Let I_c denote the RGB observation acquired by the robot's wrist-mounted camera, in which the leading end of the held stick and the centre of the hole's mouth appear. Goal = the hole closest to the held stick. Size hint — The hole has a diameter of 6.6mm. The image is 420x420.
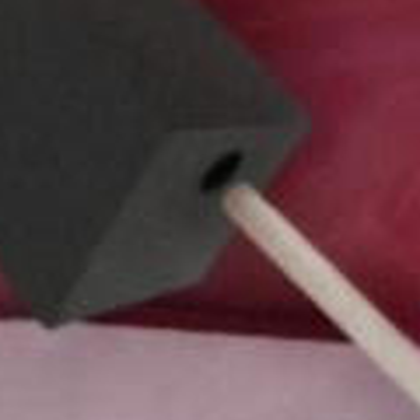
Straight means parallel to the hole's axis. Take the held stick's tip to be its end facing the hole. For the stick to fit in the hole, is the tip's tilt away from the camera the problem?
Yes
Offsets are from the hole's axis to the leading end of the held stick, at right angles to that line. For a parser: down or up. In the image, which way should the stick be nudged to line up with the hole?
up
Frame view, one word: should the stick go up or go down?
up
